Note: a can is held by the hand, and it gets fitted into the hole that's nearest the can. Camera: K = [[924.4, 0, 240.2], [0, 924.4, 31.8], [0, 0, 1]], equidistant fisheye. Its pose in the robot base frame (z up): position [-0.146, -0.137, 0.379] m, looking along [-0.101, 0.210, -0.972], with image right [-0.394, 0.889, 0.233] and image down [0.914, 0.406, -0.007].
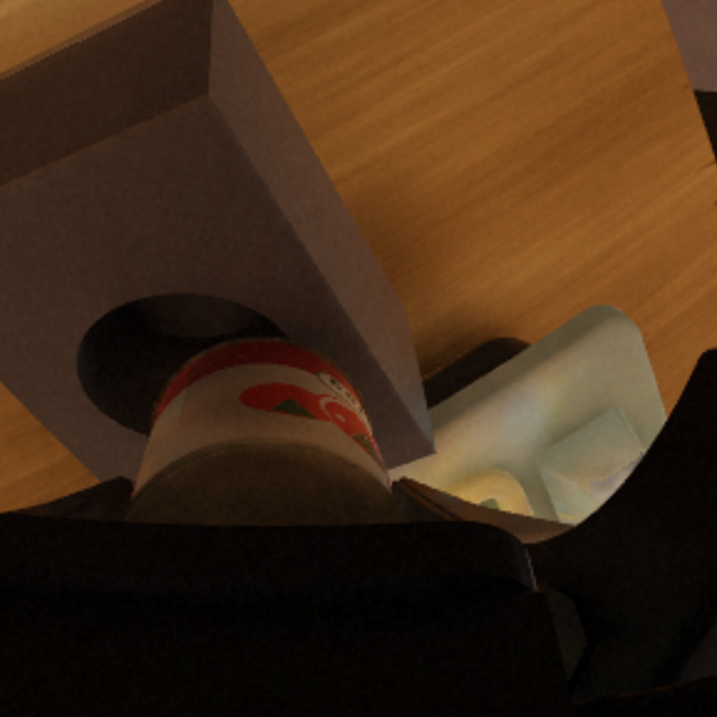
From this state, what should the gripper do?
Swing the can's back end 30° further from the camera, pivoting on its leading end. Move the can 15.5 mm to the left and 5.8 mm nearer to the camera. Then slide it straight in.
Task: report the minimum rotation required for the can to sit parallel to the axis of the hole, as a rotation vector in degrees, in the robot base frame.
[-13, 26, 7]
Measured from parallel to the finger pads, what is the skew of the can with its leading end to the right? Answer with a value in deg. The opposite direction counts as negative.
-1
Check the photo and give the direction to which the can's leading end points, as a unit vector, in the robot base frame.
[-0.05, 0.24, -0.97]
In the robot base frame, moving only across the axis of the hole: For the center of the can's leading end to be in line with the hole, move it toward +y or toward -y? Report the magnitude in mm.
-y, 16.4 mm
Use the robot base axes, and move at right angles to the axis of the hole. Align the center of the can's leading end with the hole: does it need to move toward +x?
yes
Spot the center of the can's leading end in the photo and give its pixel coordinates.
(260, 441)
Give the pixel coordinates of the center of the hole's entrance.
(187, 374)
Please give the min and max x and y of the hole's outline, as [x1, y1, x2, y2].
[76, 293, 298, 441]
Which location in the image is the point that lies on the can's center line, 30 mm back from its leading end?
(261, 502)
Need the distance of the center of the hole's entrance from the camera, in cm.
20.3 cm
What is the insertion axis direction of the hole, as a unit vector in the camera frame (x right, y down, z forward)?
[-0.01, -0.44, 0.90]
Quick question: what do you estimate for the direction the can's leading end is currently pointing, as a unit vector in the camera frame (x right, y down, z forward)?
[0.01, 0.06, 1.00]
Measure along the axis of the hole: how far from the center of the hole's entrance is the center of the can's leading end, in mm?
14.0 mm
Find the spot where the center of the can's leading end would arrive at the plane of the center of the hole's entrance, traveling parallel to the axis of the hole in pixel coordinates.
(258, 392)
